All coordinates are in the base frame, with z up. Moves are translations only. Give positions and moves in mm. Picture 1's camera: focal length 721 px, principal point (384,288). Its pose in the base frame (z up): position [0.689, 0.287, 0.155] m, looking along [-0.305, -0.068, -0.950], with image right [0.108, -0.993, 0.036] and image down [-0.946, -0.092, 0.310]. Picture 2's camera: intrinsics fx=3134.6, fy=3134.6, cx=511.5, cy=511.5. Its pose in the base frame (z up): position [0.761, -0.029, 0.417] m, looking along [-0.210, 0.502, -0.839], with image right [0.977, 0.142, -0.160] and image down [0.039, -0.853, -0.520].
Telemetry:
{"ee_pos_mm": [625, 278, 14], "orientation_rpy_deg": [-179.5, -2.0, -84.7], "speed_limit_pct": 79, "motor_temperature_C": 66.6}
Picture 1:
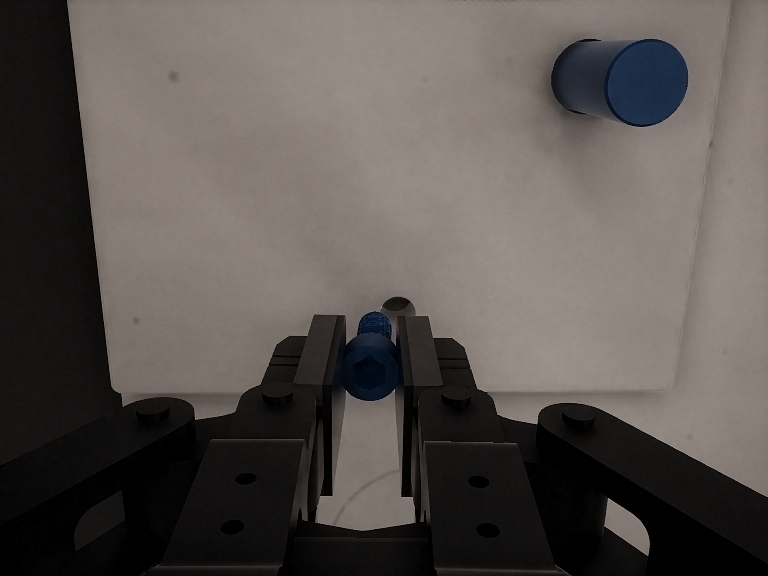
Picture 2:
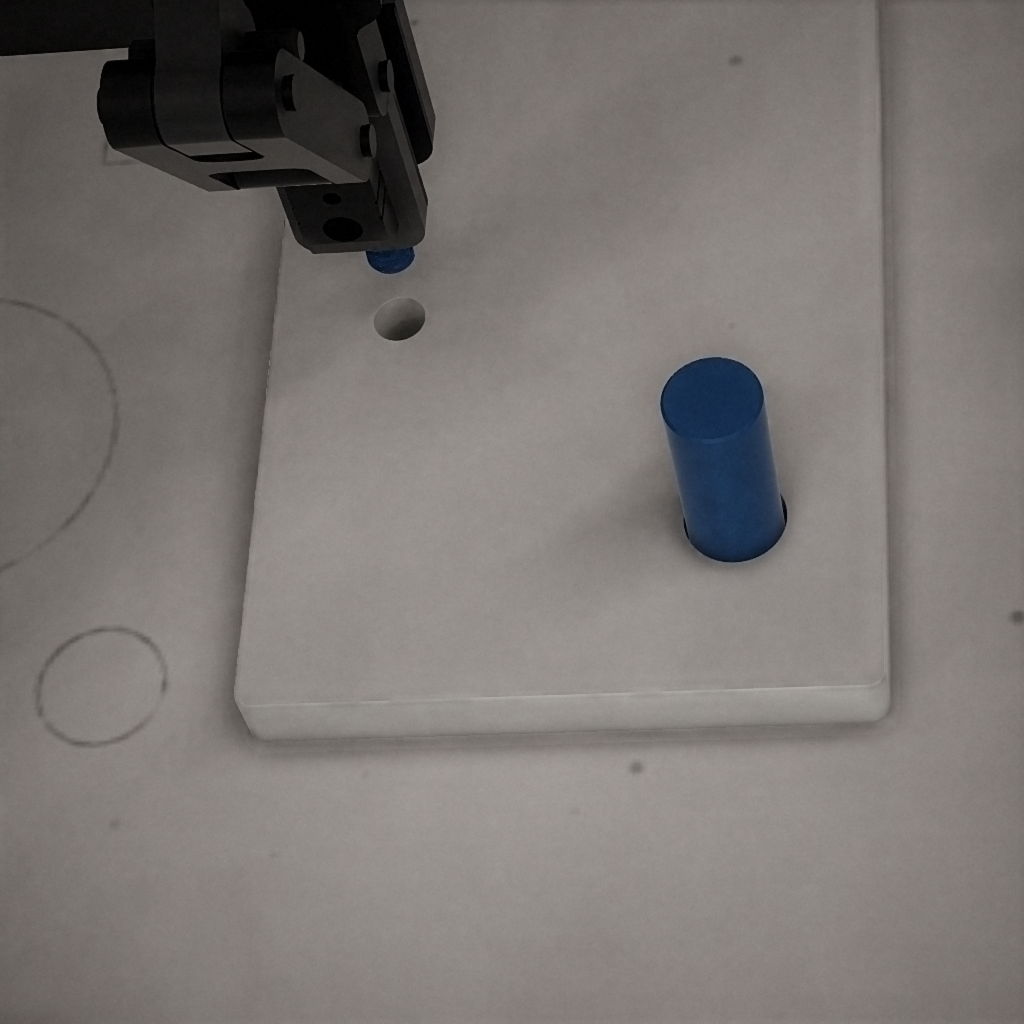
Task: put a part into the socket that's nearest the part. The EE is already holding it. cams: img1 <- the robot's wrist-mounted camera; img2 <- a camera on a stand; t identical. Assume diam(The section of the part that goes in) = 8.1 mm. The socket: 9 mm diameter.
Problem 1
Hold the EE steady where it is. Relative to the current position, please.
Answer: [0, 0, 0]
